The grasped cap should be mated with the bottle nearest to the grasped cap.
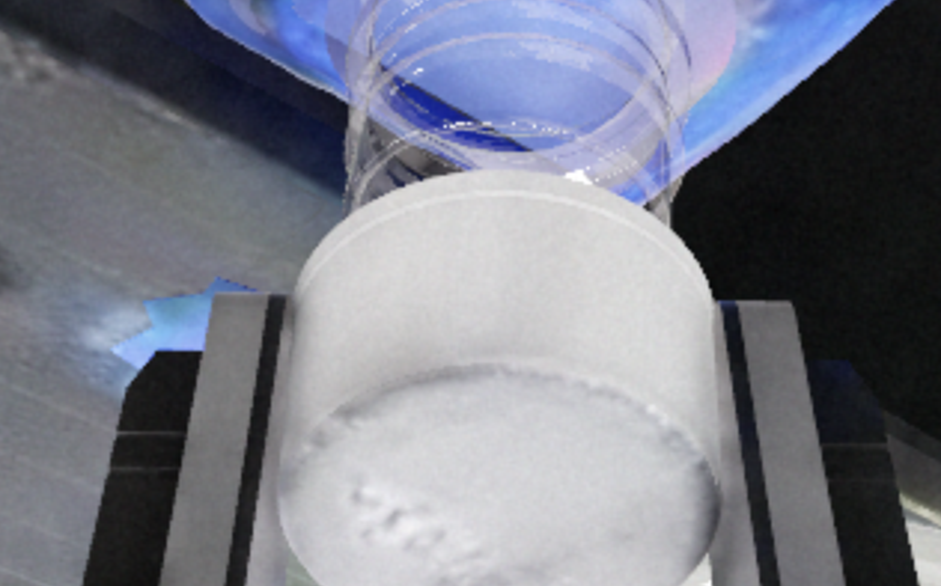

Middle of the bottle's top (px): [505, 237]
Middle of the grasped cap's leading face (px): [502, 331]
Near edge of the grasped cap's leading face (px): [510, 167]
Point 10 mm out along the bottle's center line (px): [501, 310]
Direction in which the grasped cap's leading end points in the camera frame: [0.02, -0.69, 0.72]
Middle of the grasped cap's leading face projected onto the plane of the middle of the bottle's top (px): [508, 211]
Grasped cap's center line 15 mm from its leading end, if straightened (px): [496, 458]
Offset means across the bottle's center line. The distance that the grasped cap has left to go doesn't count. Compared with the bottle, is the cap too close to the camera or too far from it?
Too close
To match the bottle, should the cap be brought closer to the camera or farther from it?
Farther
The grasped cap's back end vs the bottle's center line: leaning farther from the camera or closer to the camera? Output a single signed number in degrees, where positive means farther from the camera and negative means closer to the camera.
-6.0
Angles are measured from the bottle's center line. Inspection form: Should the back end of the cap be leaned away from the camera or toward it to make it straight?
The back end should be leaned 6.0° away from the camera.
